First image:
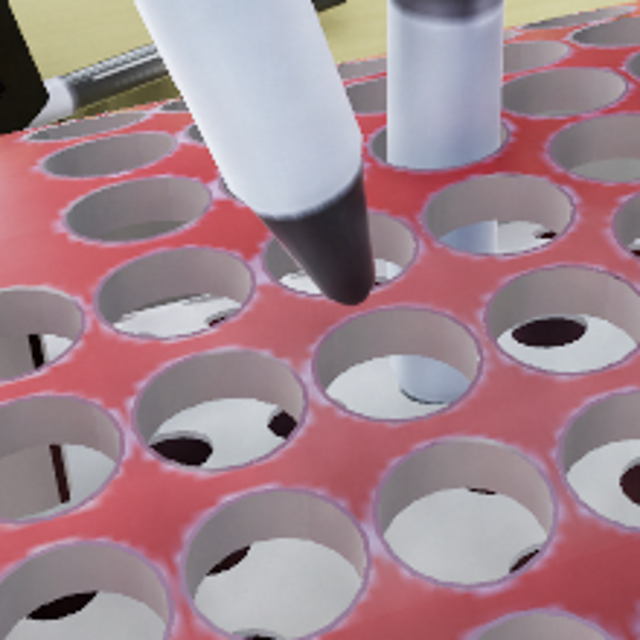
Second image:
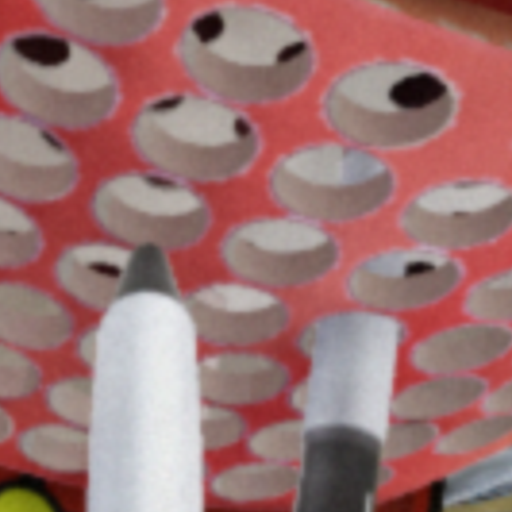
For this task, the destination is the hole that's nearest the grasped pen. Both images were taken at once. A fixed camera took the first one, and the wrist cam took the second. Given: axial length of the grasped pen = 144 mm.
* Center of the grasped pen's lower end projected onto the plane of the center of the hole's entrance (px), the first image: (360, 373)
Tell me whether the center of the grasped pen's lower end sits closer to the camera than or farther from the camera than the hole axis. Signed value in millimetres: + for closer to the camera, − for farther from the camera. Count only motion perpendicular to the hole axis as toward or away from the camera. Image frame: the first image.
0.9
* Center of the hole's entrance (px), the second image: (149, 212)
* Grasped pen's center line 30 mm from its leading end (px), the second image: (145, 451)
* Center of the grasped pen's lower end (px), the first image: (355, 295)
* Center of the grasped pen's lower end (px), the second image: (147, 251)
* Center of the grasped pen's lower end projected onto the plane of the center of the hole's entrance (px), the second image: (158, 196)
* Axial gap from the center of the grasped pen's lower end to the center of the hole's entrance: 7.9 mm
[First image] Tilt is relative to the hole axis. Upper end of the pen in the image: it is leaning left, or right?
left
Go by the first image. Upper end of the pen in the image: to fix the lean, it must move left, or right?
right
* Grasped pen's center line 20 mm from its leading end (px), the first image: (261, 84)
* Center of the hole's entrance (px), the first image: (399, 363)
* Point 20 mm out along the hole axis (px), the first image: (388, 154)
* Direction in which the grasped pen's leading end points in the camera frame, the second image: [0.04, -0.74, 0.67]
